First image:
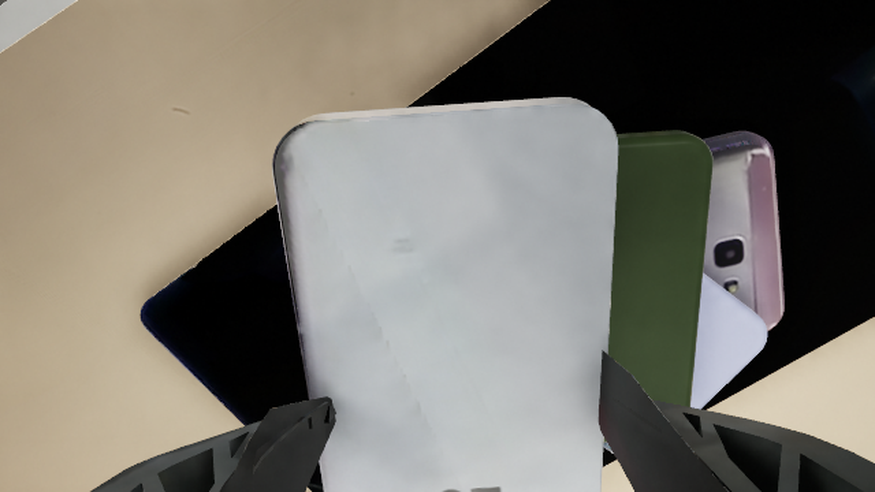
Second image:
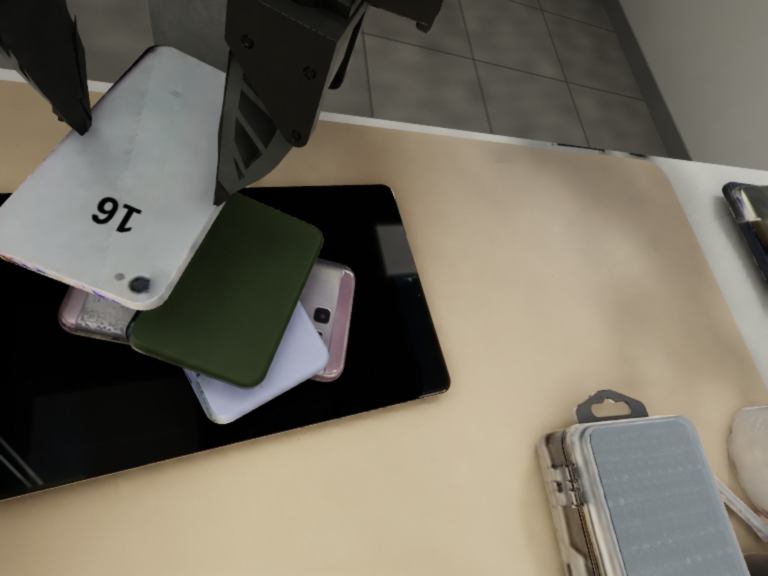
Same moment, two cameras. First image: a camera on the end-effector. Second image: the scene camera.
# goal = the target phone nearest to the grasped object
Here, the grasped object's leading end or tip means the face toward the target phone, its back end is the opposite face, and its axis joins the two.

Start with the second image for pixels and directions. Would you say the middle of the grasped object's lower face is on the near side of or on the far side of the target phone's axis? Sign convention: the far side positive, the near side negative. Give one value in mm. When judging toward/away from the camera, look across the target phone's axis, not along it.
29.4

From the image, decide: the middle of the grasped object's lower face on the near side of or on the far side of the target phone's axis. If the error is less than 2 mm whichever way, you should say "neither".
far side

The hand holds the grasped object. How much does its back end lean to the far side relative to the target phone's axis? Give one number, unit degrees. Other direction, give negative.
-1.3

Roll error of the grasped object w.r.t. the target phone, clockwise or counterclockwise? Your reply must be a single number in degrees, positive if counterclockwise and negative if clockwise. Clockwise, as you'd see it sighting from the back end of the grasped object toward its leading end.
-0.4

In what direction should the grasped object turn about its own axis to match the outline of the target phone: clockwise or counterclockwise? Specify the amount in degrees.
counterclockwise, 0.4°

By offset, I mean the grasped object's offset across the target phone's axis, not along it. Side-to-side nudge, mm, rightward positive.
28.4 mm

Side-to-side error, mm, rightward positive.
-28.4 mm

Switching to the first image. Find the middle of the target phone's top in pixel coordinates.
(588, 309)

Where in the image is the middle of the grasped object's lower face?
(456, 376)

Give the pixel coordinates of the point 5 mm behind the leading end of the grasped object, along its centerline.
(457, 389)

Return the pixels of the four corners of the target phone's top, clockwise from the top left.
(467, 151), (718, 135), (689, 440), (482, 452)

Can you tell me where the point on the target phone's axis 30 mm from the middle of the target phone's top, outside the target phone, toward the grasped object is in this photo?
(618, 364)

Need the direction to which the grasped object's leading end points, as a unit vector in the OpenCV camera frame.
[-0.02, -0.37, 0.93]

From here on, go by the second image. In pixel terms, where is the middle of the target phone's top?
(236, 277)

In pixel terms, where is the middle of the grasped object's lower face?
(156, 169)

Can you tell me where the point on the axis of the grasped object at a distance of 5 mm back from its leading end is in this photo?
(154, 162)

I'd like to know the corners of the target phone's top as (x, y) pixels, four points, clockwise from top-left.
(217, 182), (327, 230), (258, 390), (117, 339)

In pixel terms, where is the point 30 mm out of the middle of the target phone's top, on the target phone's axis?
(237, 250)

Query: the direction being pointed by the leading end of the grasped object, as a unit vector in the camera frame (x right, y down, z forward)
[-0.32, 0.37, 0.87]

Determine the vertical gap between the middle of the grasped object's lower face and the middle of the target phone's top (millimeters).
47.7 mm

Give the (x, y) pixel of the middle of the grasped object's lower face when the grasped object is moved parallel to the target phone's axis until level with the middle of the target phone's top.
(169, 229)

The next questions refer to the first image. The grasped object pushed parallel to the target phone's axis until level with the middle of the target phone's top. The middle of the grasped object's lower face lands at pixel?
(450, 283)

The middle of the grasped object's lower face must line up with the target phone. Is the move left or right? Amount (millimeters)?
right, 35.4 mm

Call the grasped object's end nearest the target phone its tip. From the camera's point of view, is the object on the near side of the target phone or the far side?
The near side.
